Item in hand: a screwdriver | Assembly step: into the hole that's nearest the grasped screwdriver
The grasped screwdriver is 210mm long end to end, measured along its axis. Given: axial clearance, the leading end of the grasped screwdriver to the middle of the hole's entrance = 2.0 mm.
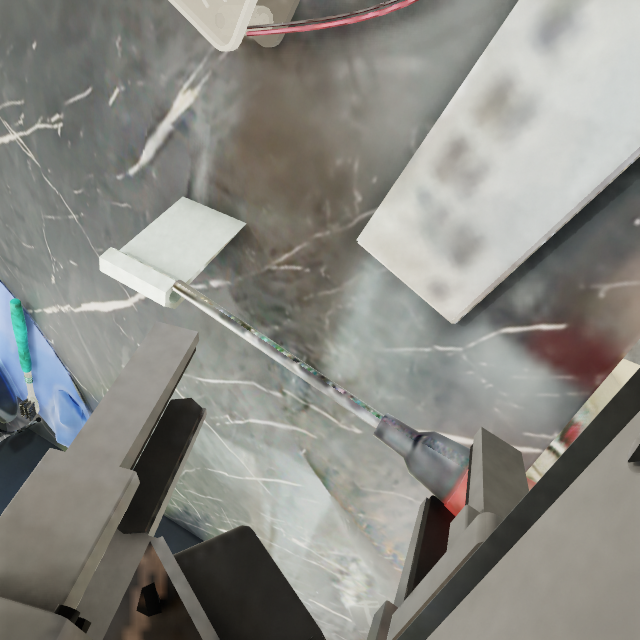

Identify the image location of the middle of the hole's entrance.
[175, 295]
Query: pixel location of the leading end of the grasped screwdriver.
[176, 284]
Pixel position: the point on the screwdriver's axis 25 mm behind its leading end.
[221, 316]
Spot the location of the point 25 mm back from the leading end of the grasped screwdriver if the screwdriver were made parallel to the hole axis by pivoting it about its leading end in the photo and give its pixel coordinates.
[223, 309]
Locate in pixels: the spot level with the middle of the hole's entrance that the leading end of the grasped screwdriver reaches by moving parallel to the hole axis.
[173, 282]
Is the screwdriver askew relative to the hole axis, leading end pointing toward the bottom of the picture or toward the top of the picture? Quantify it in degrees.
6 degrees up
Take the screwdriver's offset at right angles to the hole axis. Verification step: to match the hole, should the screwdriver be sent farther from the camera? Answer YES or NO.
YES
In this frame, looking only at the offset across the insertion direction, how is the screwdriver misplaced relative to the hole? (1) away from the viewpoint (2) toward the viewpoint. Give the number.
2
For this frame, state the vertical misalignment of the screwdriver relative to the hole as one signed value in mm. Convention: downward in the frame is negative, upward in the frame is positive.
+4 mm
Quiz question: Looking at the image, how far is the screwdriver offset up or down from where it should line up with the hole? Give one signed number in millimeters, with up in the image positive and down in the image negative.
+4 mm
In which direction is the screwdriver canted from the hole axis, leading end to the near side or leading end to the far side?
near side
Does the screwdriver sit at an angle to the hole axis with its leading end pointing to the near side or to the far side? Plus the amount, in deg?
3 degrees to the near side
